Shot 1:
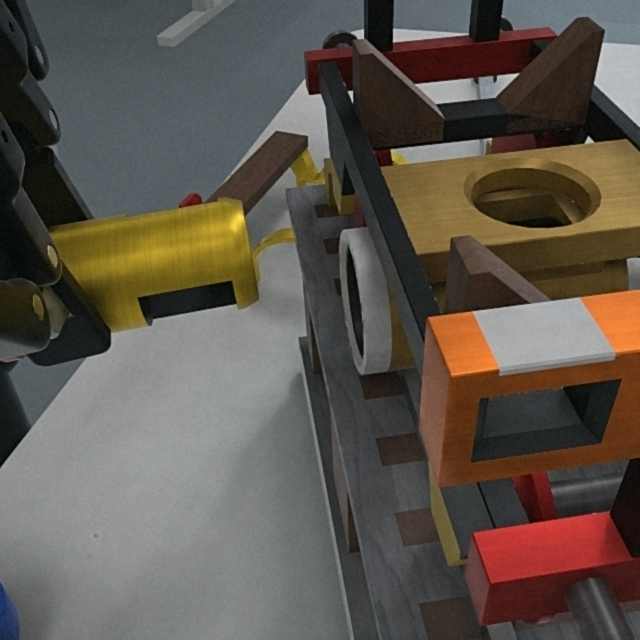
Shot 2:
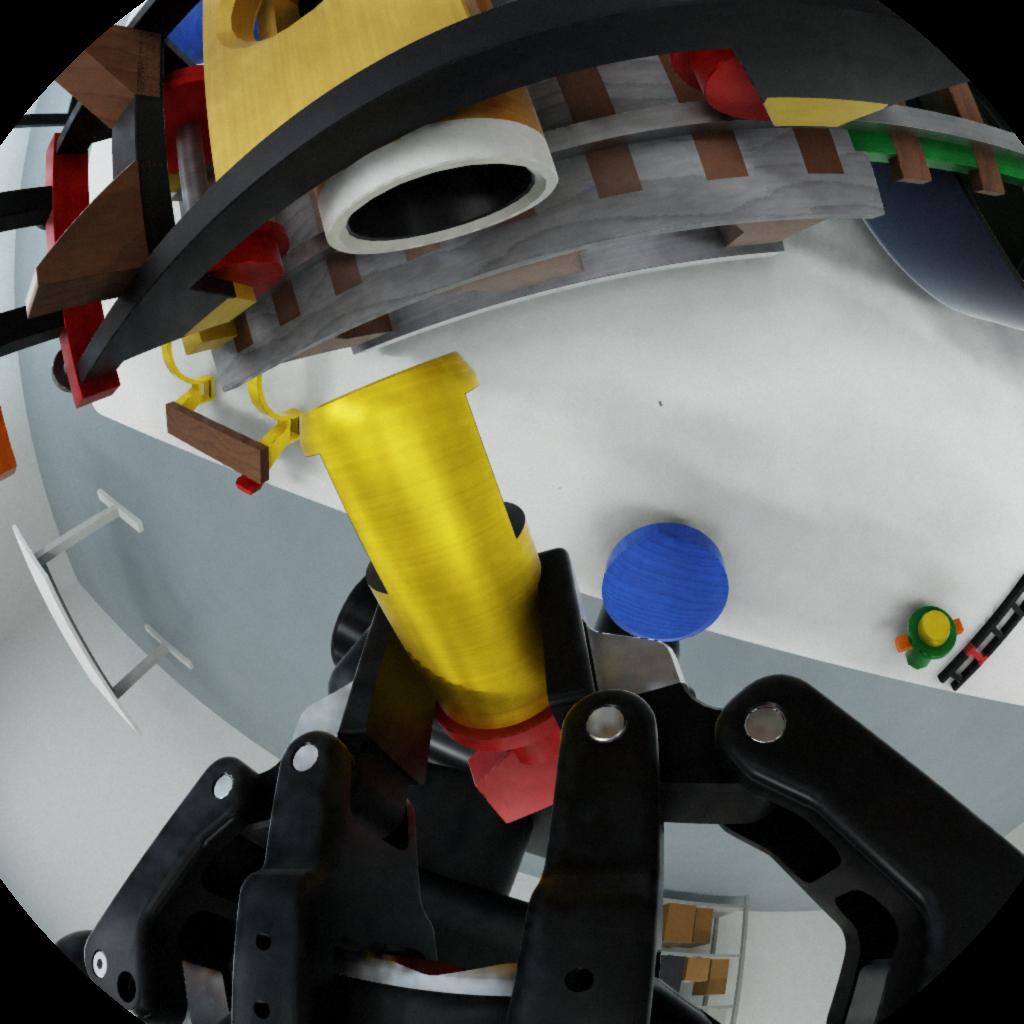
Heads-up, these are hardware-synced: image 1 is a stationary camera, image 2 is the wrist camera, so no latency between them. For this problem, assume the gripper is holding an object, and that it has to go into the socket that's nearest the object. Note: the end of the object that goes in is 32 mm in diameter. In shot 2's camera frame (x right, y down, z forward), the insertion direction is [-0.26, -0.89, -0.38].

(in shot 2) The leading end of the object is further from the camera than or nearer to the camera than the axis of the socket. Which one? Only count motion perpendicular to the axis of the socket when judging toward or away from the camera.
nearer

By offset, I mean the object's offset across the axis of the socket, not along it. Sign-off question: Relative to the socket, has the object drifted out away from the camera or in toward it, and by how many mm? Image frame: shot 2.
In toward the camera, 2.6 mm
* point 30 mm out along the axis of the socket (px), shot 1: (246, 316)

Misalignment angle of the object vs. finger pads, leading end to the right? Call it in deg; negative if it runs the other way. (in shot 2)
0
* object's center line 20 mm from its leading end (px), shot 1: (180, 262)
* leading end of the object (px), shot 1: (250, 250)
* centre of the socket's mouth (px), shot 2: (442, 209)

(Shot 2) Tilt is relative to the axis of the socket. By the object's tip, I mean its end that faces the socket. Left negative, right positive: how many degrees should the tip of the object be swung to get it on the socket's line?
3°
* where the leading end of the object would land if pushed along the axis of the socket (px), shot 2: (334, 238)
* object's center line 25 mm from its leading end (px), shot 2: (429, 511)
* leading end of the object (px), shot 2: (377, 380)
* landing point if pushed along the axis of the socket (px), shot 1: (341, 238)

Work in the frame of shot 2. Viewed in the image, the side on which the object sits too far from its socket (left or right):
Left

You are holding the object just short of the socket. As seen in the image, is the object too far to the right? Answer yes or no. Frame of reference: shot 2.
No
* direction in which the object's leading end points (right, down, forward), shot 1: [0.98, -0.18, 0.09]
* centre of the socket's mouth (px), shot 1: (352, 301)
